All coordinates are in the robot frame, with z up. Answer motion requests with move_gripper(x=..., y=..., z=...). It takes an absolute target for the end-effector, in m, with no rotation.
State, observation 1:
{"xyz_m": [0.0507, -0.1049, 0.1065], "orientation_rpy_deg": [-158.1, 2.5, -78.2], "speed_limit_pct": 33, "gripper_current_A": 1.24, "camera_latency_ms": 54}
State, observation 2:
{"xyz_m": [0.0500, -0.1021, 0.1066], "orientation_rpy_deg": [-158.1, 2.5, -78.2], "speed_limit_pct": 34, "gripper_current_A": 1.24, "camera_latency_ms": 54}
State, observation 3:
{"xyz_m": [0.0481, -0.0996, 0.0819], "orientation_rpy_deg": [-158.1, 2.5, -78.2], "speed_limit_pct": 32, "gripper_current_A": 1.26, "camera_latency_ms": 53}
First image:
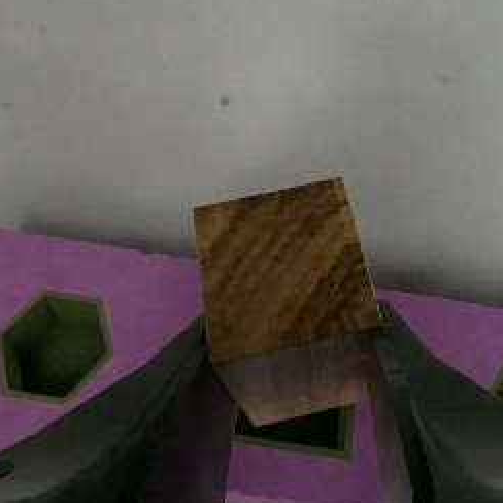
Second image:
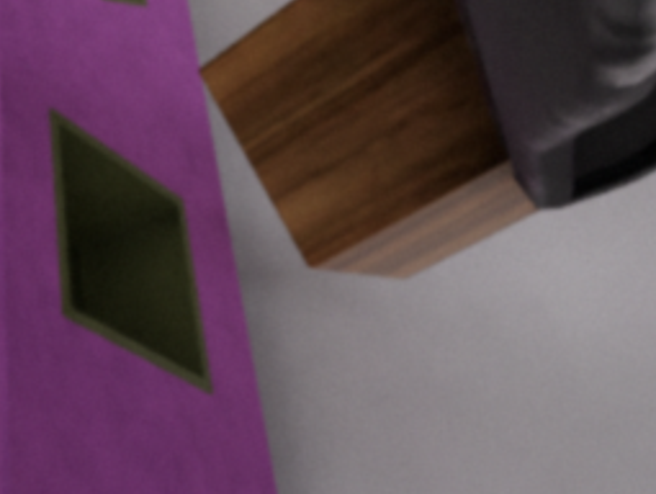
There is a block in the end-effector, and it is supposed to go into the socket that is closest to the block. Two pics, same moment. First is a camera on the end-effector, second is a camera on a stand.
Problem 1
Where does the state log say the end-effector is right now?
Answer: [0.0481, -0.0996, 0.0819]
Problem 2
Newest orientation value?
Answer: [-158.1, 2.5, -78.2]
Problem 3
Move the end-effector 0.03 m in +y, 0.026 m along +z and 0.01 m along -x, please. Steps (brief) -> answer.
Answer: Now at [0.0481, -0.0996, 0.0819]
Move by [-0.0100, 0.0300, 0.0260]
x: 0.0481 - 0.0100 = 0.0381
y: -0.0996 + 0.0300 = -0.0696
z: 0.0819 + 0.0260 = 0.1079
=> move_gripper(x=0.0381, y=-0.0696, z=0.1079)
